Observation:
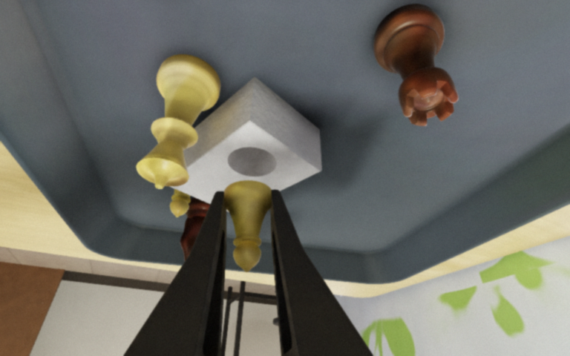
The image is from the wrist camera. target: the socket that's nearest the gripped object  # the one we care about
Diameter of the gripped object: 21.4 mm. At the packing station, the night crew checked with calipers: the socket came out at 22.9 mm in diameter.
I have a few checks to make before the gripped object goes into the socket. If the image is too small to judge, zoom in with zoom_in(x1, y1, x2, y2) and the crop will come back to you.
zoom_in(160, 90, 350, 280)
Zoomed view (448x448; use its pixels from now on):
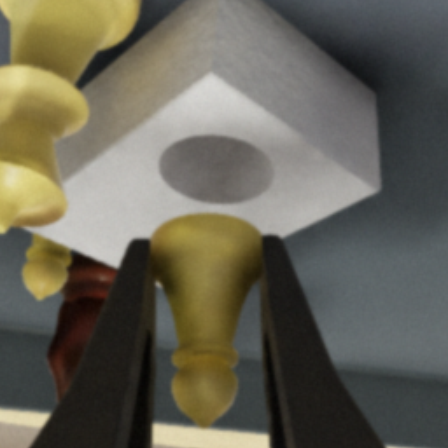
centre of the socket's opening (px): (216, 171)
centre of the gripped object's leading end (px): (207, 243)
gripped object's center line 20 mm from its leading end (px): (205, 343)
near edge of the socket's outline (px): (220, 135)
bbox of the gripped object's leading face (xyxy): [149, 211, 265, 270]
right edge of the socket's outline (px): (274, 177)
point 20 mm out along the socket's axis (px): (208, 259)
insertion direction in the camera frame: [0.02, -0.83, 0.56]
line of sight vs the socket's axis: 54°
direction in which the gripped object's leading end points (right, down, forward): [-0.05, -0.83, 0.56]
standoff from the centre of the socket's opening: 17 mm
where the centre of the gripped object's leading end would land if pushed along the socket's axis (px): (215, 171)
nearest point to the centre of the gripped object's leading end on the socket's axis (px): (209, 243)
